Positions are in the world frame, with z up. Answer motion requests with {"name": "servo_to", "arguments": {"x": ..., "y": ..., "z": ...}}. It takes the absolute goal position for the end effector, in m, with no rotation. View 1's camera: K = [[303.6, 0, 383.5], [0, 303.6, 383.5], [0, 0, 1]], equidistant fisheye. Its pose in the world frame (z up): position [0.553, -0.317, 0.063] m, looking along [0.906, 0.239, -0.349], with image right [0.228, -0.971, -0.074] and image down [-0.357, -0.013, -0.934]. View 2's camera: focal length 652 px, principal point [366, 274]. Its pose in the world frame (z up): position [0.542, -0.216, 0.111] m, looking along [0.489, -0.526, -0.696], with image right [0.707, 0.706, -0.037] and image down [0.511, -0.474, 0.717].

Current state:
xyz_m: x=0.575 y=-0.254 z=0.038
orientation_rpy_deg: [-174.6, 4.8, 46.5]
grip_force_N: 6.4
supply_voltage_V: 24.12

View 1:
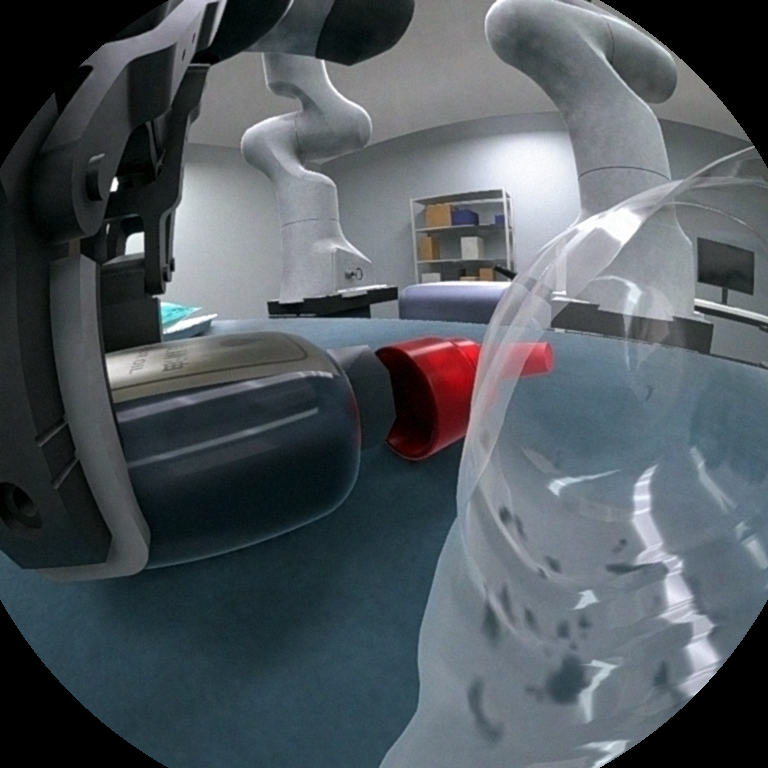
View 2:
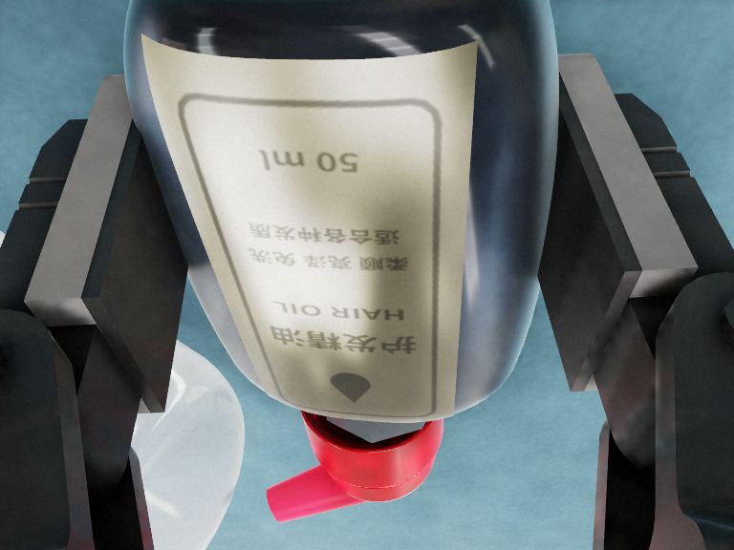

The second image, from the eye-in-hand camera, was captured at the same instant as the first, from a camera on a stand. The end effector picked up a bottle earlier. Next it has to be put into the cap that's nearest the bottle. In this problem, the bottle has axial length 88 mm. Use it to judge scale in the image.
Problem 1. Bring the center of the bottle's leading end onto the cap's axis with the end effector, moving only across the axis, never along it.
{"name": "servo_to", "arguments": {"x": 0.573, "y": -0.256, "z": 0.034}}

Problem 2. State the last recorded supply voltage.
24.12 V
